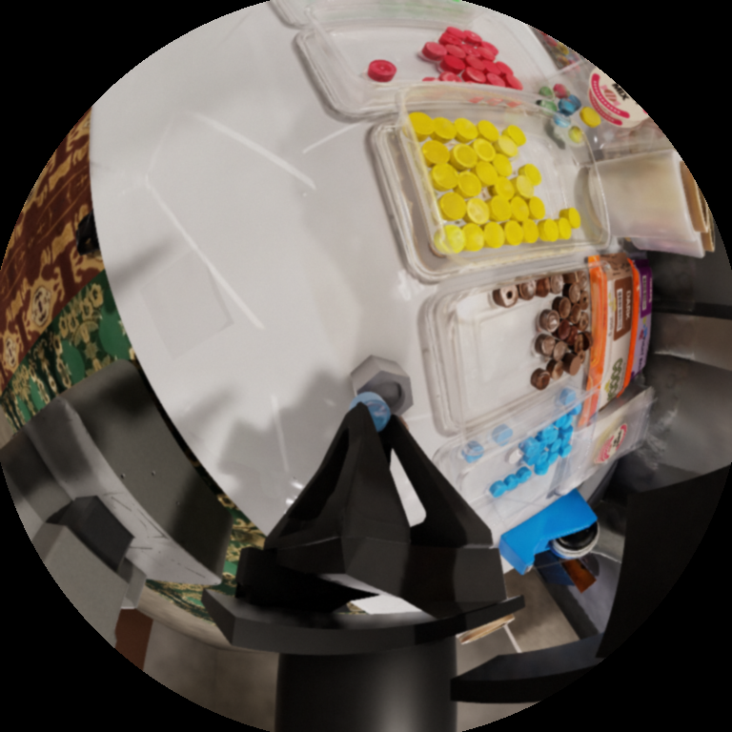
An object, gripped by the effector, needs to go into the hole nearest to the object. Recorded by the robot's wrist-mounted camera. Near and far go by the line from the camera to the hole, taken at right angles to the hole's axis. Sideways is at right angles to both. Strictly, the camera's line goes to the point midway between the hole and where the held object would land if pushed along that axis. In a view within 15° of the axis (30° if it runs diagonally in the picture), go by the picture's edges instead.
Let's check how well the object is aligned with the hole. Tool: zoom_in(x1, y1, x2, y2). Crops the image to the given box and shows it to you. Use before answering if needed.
zoom_in(280, 350, 420, 490)
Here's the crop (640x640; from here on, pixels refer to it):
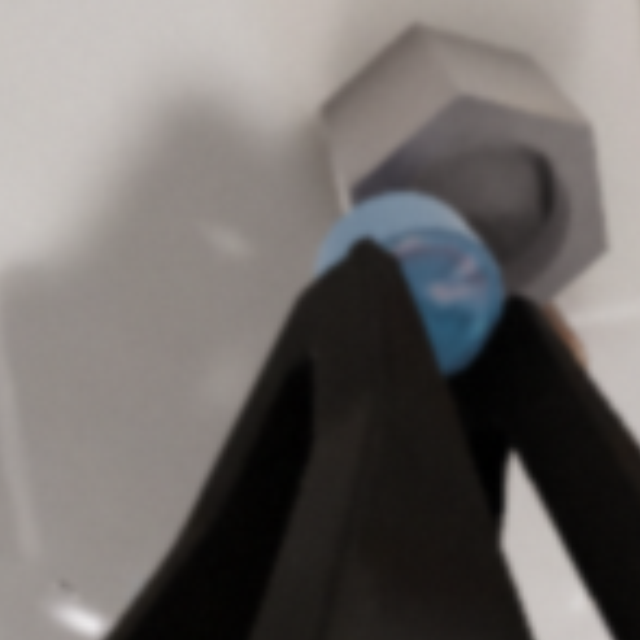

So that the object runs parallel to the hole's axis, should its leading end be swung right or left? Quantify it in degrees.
Right, 5°

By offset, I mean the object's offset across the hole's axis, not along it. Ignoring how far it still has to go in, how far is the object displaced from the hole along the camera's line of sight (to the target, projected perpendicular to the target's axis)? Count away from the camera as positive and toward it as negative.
-6 mm

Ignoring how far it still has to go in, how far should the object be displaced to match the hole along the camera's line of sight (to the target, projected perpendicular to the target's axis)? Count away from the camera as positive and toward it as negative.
+6 mm

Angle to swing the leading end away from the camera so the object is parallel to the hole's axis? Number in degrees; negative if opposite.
0
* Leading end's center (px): (393,265)
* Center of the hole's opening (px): (483,223)
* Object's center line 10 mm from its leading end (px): (416,304)
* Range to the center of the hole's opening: 15.2 cm
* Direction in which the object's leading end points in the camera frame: [-0.25, -0.28, 0.93]
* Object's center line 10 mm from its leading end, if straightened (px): (409,308)
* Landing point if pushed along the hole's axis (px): (379,227)
